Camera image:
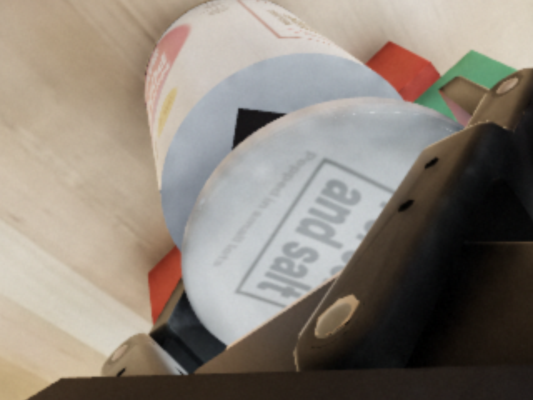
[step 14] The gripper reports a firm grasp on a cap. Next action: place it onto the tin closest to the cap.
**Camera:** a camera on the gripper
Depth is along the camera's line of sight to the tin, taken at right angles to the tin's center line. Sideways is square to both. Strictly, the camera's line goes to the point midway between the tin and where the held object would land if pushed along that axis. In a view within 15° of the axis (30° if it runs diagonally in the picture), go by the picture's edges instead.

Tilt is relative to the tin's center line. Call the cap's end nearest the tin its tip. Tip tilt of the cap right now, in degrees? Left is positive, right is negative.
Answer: -11°
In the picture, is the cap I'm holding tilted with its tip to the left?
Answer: No
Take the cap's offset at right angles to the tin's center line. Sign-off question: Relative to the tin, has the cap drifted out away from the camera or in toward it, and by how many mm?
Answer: Out away from the camera, 5.7 mm
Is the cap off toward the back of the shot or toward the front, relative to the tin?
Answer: Toward the back
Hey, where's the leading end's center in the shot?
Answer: (353, 248)
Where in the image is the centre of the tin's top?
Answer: (301, 188)
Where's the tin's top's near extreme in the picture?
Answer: (226, 75)
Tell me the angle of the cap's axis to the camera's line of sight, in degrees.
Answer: 39°
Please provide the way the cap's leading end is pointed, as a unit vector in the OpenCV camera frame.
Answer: [-0.18, -0.55, 0.81]
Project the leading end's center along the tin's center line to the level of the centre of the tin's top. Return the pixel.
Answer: (318, 197)
